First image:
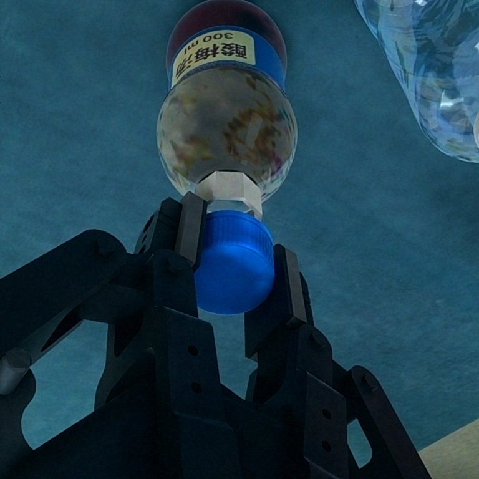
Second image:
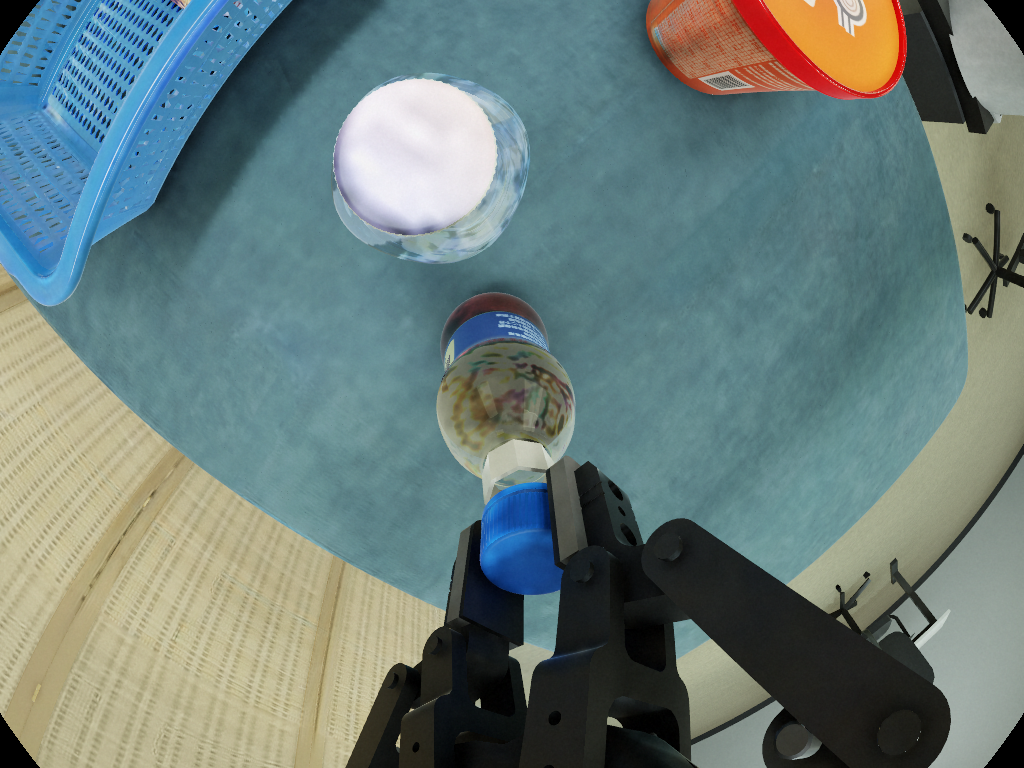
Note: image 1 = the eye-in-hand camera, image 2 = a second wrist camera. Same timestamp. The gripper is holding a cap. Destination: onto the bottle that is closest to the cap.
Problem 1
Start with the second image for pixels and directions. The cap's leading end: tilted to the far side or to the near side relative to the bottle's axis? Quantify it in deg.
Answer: 2° to the far side
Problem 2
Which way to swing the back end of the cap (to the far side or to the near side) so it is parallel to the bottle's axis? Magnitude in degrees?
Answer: 2° to the far side
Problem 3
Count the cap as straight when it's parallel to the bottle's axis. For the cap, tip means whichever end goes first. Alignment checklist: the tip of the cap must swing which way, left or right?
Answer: left
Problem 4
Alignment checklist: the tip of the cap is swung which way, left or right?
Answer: right
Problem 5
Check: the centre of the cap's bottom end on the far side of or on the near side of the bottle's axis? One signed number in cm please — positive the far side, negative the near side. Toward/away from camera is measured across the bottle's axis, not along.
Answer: 0.06
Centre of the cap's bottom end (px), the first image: (227, 248)
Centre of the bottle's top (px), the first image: (227, 223)
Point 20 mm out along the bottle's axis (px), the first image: (227, 263)
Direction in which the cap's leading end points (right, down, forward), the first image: [-0.01, -0.58, 0.82]
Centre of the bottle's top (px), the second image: (523, 496)
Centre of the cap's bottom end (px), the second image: (533, 520)
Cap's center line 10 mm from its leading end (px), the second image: (534, 545)
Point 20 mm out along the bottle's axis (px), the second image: (532, 542)
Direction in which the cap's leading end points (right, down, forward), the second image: [0.01, -0.43, 0.90]
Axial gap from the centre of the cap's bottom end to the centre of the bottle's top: 1.10 cm
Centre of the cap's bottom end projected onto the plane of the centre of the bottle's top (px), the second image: (528, 497)
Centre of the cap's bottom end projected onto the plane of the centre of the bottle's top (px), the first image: (227, 226)
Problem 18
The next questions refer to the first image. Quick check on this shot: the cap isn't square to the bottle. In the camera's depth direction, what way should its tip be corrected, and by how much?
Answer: Toward the camera, 6°
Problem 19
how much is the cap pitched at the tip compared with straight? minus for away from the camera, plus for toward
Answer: -6°
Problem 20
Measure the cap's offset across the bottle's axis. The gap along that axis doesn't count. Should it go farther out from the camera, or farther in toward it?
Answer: Farther in toward the camera, 1.6 mm.
